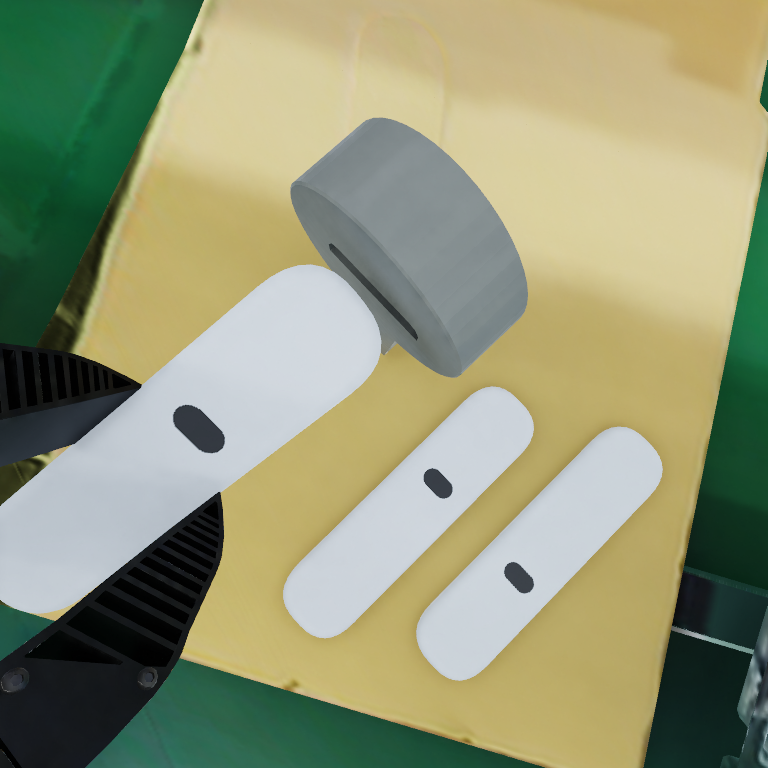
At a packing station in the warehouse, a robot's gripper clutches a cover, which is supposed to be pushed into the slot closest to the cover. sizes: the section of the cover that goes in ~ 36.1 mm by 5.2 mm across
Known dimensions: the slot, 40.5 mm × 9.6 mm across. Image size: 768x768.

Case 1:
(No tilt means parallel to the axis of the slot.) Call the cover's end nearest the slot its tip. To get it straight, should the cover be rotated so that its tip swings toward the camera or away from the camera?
Away from the camera
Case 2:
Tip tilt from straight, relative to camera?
16° toward the camera.
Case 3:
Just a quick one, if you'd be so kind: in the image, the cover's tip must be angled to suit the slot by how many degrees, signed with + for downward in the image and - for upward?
-3°
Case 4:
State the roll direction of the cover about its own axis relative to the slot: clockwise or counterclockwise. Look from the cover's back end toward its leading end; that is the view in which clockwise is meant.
Clockwise
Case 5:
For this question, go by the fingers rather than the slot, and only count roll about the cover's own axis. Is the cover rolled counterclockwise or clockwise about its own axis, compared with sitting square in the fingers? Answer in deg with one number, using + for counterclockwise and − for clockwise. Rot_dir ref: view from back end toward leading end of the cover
-17
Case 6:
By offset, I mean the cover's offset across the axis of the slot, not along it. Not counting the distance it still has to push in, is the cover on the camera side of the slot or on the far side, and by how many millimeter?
On the camera side, 17.2 mm.
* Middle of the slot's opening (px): (373, 290)
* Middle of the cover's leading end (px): (360, 299)
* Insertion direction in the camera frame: [0.73, -0.68, 0.09]
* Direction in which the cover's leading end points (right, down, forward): [0.79, -0.59, -0.17]
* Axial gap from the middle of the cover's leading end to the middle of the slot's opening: 7.8 mm
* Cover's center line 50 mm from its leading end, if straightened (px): (218, 427)
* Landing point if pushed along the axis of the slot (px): (381, 279)
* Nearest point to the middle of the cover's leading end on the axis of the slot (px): (354, 307)
